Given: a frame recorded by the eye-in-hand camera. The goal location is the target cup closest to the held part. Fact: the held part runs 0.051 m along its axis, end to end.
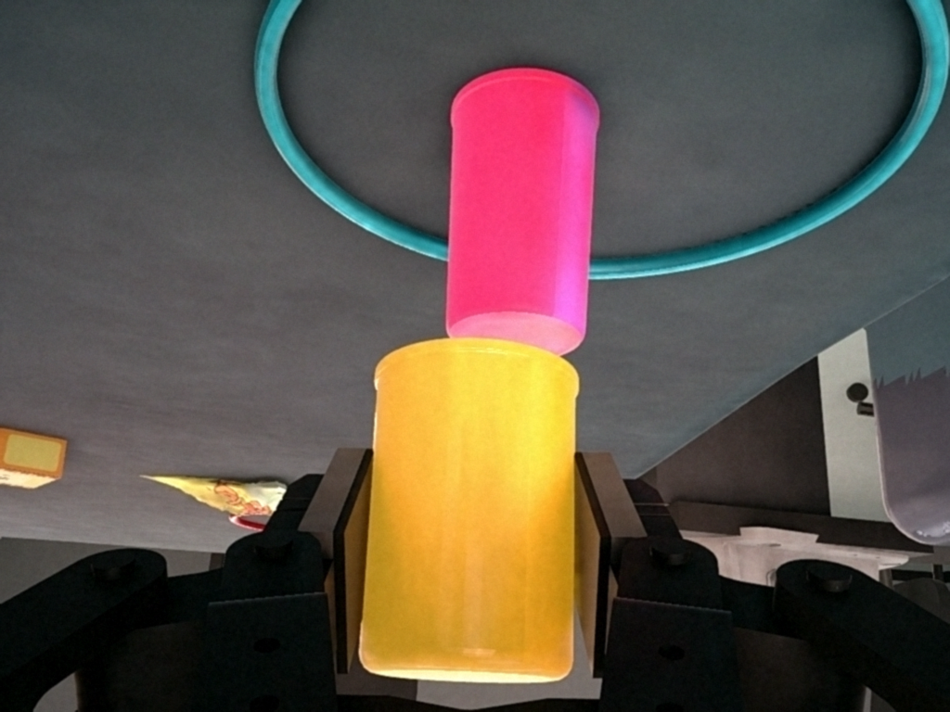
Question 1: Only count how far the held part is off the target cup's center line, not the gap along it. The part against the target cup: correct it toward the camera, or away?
away

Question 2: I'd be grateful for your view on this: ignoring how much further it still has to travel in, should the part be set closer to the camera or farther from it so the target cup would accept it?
farther

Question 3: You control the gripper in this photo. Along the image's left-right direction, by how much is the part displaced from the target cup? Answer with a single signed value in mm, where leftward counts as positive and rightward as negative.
+7.0 mm

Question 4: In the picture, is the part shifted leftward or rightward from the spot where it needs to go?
It's shifted leftward.

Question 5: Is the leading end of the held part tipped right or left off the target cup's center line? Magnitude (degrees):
left, 1°

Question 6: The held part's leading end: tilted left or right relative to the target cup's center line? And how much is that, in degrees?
left, 1°

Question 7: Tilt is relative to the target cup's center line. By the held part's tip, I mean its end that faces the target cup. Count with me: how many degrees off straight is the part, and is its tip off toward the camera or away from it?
4 degrees, away from the camera.

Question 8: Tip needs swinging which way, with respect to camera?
Toward the camera.

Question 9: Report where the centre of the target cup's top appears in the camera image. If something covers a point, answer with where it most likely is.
(515, 340)

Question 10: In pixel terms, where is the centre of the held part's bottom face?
(476, 379)

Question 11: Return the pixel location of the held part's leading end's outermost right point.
(578, 382)

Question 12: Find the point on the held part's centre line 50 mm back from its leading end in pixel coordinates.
(465, 667)

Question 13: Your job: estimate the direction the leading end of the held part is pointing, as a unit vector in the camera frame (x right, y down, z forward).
[0.04, -0.92, 0.40]

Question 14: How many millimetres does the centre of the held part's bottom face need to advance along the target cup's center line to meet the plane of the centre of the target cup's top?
13.2 mm

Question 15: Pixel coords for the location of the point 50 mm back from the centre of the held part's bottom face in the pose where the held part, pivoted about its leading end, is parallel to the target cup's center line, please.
(459, 667)

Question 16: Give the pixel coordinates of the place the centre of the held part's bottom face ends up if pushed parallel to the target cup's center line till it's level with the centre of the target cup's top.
(480, 313)
